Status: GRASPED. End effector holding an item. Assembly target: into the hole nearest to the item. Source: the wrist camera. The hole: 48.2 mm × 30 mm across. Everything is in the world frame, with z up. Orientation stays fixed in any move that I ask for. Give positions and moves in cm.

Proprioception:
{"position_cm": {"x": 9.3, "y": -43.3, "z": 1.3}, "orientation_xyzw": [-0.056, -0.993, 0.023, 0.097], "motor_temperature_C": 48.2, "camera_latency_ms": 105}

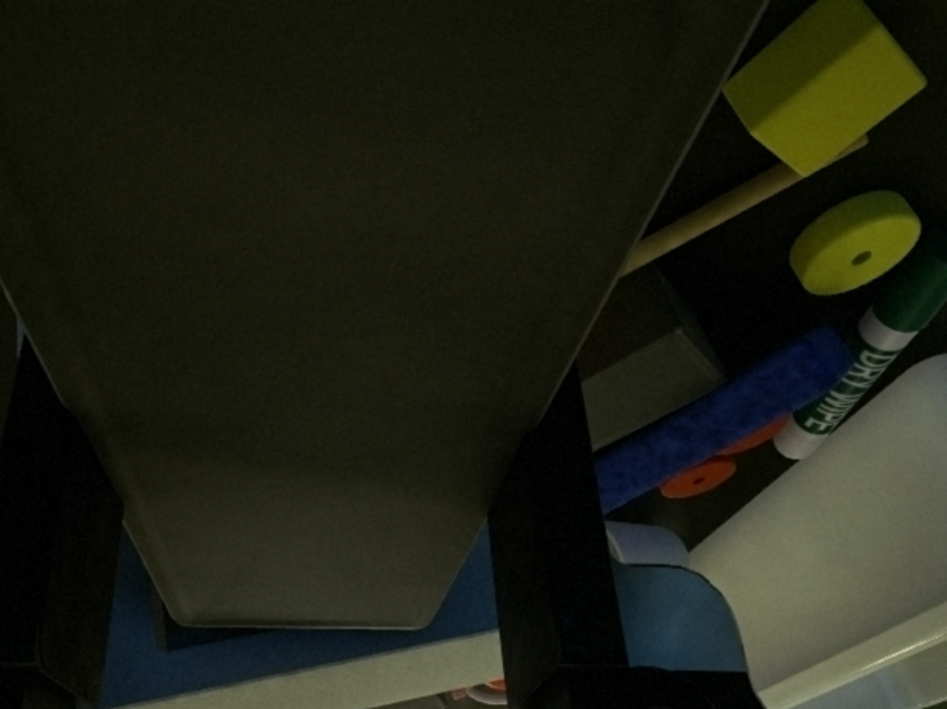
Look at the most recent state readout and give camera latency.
105 ms

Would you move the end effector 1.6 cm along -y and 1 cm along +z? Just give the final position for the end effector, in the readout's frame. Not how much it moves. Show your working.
Now at {"x": 9.3, "y": -43.3, "z": 1.3}
Move by {"x": 0.0, "y": -1.6, "z": 1.0}
x: 9.3 + 0.0 = 9.3
y: -43.3 - 1.6 = -44.9
z: 1.3 + 1.0 = 2.3
Answer: {"x": 9.3, "y": -44.9, "z": 2.3}
